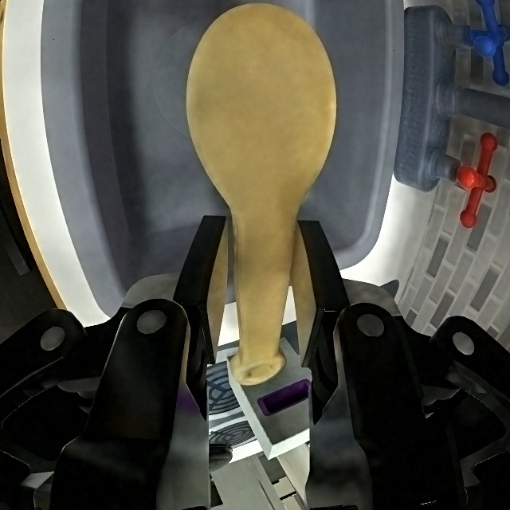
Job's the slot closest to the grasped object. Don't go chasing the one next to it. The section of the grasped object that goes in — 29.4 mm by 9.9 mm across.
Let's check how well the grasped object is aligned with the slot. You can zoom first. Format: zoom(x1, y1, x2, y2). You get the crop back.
zoom(80, 170, 380, 470)
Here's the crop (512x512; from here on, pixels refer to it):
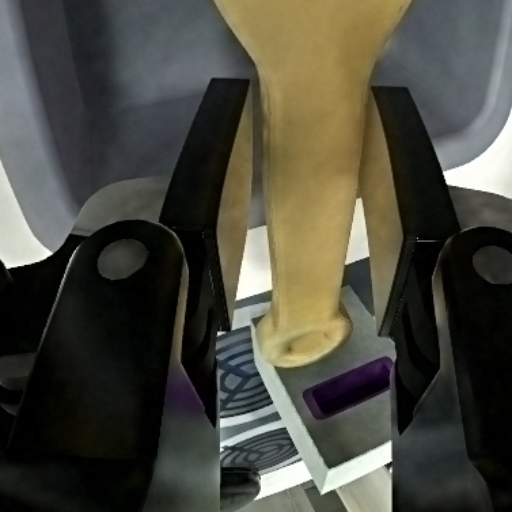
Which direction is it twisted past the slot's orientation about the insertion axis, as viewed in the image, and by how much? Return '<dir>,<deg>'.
clockwise,7
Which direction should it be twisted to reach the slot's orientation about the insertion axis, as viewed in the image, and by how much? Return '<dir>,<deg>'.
counterclockwise,7
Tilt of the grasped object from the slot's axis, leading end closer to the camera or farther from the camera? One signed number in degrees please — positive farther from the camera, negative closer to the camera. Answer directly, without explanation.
2
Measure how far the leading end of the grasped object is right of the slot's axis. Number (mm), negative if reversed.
-19.5
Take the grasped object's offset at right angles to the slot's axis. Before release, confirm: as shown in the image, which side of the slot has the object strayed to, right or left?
Left
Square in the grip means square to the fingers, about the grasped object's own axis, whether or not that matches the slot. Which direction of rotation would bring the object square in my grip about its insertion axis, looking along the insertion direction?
Clockwise
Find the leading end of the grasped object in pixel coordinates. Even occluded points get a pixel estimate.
(303, 354)
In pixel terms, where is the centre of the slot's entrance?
(354, 387)
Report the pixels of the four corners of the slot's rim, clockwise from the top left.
(309, 390), (381, 359), (397, 382), (323, 415)
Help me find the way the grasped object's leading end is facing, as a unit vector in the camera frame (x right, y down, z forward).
[-0.01, 0.83, 0.56]
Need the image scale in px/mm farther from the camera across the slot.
2.3
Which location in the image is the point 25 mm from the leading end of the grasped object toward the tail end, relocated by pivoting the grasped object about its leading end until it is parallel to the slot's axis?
(305, 311)
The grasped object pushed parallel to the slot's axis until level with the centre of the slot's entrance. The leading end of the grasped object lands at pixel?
(301, 383)
